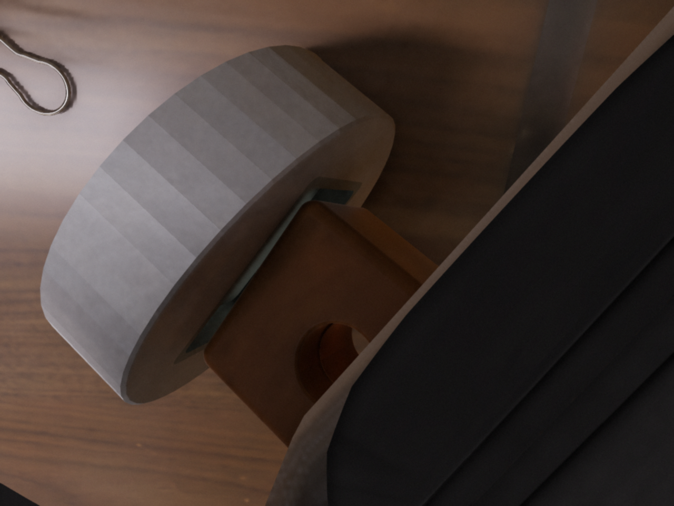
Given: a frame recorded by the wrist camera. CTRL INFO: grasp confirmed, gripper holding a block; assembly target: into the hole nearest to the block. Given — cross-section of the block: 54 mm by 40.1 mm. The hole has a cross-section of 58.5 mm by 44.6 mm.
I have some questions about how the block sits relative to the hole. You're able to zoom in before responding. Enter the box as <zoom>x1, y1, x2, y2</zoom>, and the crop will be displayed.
<zoom>110, 110, 460, 460</zoom>
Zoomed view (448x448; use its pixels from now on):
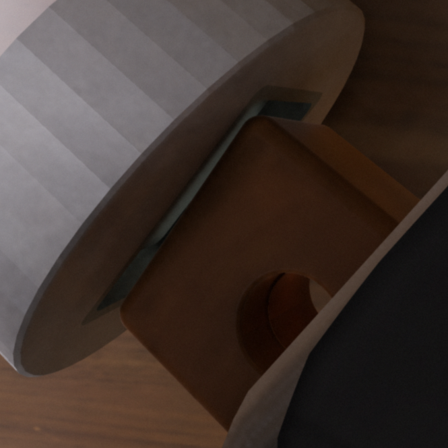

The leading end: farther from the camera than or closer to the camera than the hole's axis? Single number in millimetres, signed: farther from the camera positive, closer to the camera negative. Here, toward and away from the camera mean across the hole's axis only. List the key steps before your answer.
Leading end at [222, 209], hole at [213, 199]
Gap along the axis ≈ 4.3 mm
Pushed straight in, it lands at [208, 197]
Its miss has a component of 4.7 px closer to the camera
Scale that way ≈ 0.98 px/mm
Offset = 4.7 / 0.98 = 4.8 mm
Final answer: -4.8

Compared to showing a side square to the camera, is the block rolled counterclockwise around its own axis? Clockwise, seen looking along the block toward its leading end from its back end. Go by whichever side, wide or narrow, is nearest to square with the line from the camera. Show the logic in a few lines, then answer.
Across its leading end, its midline runs from [162, 294] to [287, 116]
Square to the camera, that would run from [143, 296] to [298, 125]
So it's rolled about 21° counterclockwise
Final answer: Yes

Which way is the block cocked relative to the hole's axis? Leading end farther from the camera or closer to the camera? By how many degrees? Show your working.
If it were straight, the block would be seen about 78° from end-on
It's seen about 71° from end-on
Its back end leans 78 - 71 = 7° closer to the camera, so its leading end points farther from the camera
Final answer: Farther, 7°

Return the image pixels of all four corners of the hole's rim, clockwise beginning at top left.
[255, 99], [314, 103], [184, 267], [91, 314]

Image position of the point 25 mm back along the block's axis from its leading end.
[304, 283]

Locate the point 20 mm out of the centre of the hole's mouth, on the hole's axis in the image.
[275, 257]

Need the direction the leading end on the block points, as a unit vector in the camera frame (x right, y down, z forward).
[-0.73, -0.62, 0.27]

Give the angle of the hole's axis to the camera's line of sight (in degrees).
77°

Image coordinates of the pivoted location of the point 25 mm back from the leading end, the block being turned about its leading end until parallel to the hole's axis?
[304, 284]
